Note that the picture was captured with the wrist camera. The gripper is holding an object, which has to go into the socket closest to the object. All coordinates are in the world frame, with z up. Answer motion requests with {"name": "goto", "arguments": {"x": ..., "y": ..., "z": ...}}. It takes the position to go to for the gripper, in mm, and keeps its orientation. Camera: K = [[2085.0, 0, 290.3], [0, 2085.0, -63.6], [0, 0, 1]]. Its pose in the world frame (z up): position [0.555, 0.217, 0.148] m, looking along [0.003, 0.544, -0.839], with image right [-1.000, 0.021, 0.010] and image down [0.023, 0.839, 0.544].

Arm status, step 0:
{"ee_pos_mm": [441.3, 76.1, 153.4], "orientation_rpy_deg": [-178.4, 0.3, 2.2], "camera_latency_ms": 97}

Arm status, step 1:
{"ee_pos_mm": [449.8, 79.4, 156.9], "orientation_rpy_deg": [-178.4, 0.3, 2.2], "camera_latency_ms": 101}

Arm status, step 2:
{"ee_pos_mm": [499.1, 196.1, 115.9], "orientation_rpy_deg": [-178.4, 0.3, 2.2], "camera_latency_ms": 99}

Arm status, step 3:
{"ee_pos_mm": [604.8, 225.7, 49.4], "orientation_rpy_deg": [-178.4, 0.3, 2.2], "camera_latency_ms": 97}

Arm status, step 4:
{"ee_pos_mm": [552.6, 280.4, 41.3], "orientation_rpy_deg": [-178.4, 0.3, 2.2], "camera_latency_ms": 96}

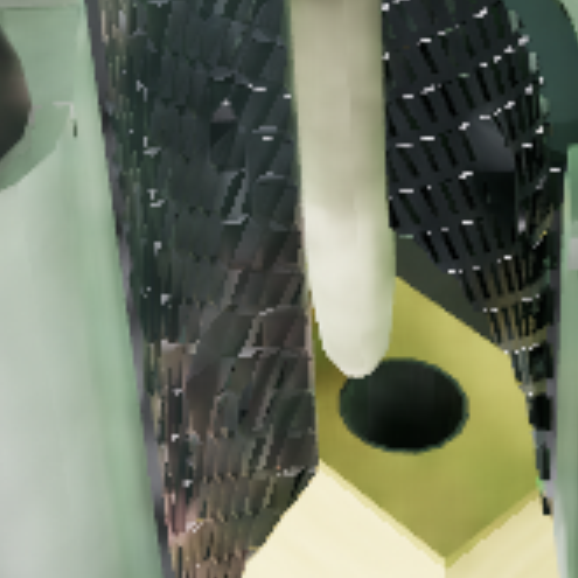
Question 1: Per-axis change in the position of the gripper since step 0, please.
[111.3, 204.3, -112.1]
